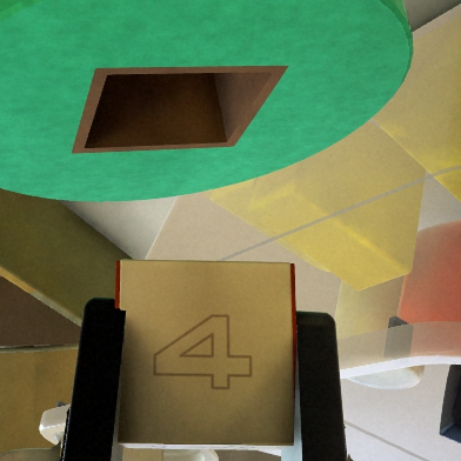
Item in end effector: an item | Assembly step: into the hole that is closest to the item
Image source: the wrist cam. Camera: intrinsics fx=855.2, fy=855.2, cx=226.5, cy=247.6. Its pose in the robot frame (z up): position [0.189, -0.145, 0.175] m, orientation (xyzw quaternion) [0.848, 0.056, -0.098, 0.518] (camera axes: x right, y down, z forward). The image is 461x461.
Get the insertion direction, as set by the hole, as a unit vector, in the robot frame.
[-0.39, 0.18, -0.91]
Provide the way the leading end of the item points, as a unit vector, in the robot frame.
[-0.21, 0.22, -0.95]
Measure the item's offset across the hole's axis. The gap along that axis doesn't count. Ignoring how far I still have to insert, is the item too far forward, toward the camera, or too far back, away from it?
It's too far forward.
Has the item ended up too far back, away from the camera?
No
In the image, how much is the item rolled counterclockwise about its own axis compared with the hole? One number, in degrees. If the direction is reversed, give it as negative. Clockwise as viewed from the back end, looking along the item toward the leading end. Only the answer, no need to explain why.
14.1
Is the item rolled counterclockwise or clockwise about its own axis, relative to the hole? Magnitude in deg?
14.1 degrees counterclockwise
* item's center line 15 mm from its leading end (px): (202, 362)
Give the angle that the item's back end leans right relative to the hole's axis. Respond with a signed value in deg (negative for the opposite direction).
-10.6
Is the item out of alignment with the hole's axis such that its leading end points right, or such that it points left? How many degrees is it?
10.6 degrees right
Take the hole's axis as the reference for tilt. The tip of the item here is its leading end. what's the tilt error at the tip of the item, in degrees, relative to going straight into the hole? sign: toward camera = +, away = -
+2.0°
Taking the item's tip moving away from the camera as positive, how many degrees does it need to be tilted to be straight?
2.0°
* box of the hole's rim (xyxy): [84, 72, 273, 148]
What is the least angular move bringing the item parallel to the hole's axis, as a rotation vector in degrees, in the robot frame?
[-1, 10, 3]
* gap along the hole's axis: 0.037 m
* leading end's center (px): (203, 278)
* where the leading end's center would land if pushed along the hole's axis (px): (171, 93)
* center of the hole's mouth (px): (173, 112)
